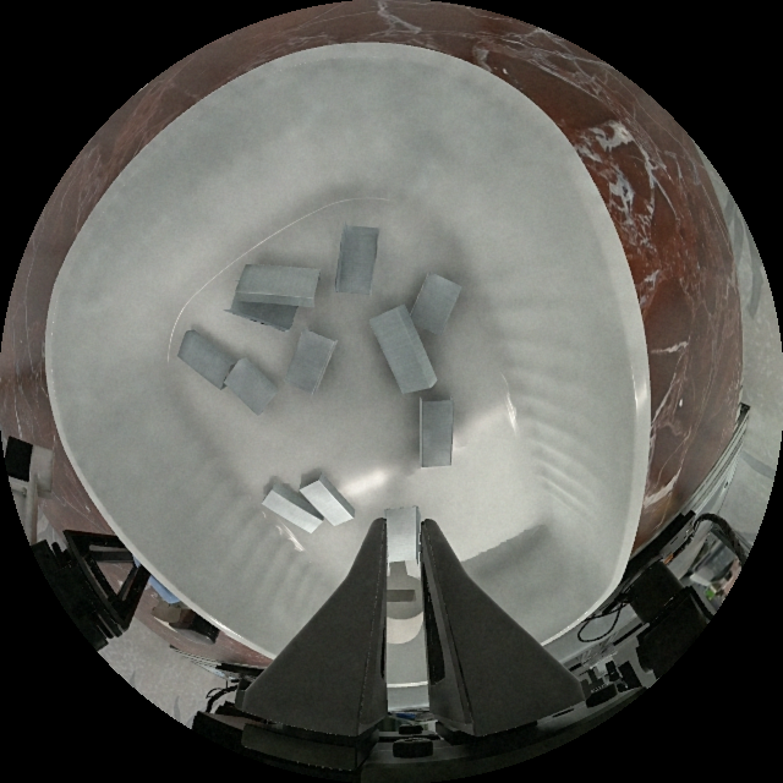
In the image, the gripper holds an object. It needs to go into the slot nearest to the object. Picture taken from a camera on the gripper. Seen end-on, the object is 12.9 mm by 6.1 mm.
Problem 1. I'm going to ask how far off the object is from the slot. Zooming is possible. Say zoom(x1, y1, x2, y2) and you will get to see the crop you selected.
zoom(330, 470, 480, 620)
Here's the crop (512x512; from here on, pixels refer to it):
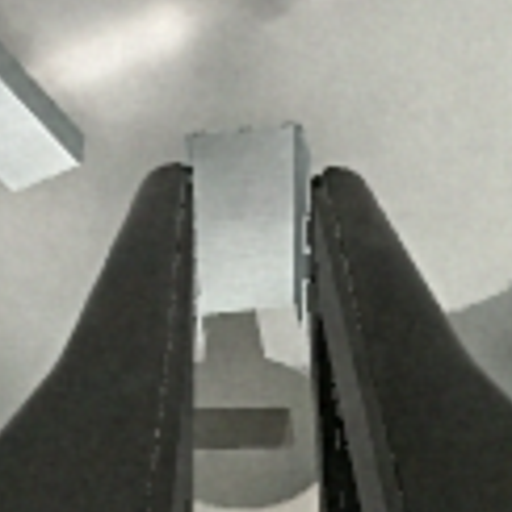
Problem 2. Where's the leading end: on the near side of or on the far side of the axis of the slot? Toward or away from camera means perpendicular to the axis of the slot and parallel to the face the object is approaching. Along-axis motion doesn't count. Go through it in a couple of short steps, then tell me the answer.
Leading end at [249, 324], slot at [240, 428]
Gap along the axis ≈ 15.8 mm
Pushed straight in, it lands at [240, 389]
Its miss has a component of 38.7 px to the far side
Scale that way ≈ 5.94 px/mm
Offset = 38.7 / 5.94 = 6.5 mm
So: far side
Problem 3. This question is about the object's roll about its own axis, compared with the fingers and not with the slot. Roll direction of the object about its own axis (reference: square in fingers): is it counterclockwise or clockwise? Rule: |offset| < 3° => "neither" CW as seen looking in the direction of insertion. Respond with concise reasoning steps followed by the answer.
Across its leading end, its midline runs from [196, 329] to [302, 317]
Square in the fingers, that would run from [196, 325] to [302, 321]
So it's rolled about 6° counterclockwise
So: counterclockwise
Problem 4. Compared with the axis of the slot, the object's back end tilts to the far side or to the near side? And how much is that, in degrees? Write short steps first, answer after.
If it were straight, the object would be seen about 37° from end-on
It's seen about 42° from end-on
Its back end leans 42 - 37 = 5° to the far side, so its leading end points to the near side
So: far side, 5°
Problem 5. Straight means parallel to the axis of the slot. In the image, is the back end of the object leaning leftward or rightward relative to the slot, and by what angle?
Leftward, 6°
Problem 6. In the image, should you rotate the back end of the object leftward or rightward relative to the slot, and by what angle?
Rightward, 6°
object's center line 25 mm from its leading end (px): [246, 175]
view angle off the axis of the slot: 31°
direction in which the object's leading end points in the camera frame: [0.04, 0.98, 0.20]
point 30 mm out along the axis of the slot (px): [260, 295]
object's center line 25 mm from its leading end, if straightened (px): [267, 188]
